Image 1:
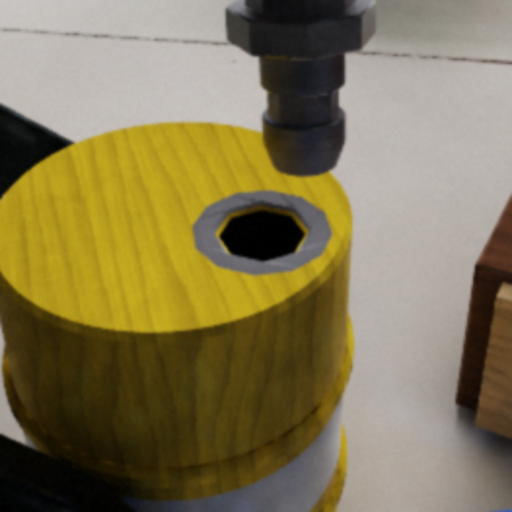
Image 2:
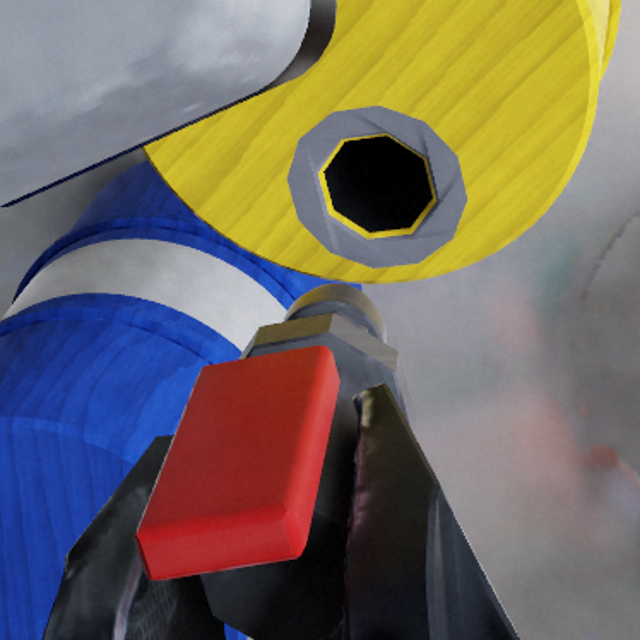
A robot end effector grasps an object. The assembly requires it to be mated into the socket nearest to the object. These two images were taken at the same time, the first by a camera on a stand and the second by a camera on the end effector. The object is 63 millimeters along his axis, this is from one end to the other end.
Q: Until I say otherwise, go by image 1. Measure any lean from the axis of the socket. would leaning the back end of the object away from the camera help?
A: no
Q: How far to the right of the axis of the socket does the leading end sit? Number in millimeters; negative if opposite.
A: 6
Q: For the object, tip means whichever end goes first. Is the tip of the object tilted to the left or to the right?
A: The tip is tilted to the right.
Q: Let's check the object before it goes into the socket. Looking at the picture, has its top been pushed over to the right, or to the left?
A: Left
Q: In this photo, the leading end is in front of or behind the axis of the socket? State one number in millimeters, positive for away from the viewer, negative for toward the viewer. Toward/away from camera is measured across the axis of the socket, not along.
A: -6
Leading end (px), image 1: (304, 163)
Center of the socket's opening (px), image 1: (262, 230)
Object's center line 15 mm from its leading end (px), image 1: (302, 66)
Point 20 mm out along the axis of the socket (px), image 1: (260, 123)
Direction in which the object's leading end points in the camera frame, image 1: [0.03, 0.92, 0.39]
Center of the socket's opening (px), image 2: (376, 188)
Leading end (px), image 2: (337, 319)
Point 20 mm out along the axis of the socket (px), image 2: (343, 270)
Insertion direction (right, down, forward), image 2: [0.20, -0.39, 0.90]
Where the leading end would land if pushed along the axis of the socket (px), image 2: (365, 249)
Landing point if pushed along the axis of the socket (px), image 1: (303, 253)
